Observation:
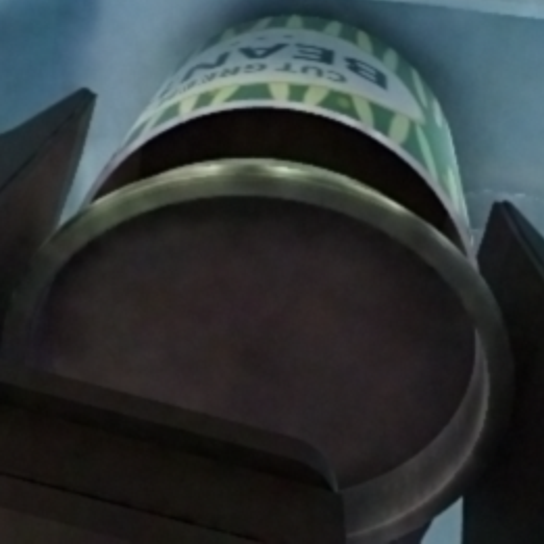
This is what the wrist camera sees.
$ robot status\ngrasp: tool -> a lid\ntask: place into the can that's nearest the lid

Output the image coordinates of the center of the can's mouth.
(267, 304)
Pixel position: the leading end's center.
(260, 333)
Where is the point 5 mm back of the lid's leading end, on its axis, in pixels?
(257, 361)
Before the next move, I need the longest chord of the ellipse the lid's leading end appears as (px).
424
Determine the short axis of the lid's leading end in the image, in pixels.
325
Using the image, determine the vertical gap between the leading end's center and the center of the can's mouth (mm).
10
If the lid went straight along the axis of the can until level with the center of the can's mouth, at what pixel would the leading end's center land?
(267, 297)
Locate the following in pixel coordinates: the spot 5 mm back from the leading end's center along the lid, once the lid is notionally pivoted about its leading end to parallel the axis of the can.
(255, 352)
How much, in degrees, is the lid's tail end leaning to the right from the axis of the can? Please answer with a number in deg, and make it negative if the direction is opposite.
+4.3
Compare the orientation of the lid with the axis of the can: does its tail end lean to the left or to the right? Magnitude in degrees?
4.3° right
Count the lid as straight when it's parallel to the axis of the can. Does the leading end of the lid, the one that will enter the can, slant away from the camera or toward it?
toward
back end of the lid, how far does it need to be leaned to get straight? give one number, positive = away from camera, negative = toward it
-14.5°
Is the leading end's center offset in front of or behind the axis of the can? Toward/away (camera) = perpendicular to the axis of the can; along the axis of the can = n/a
In front
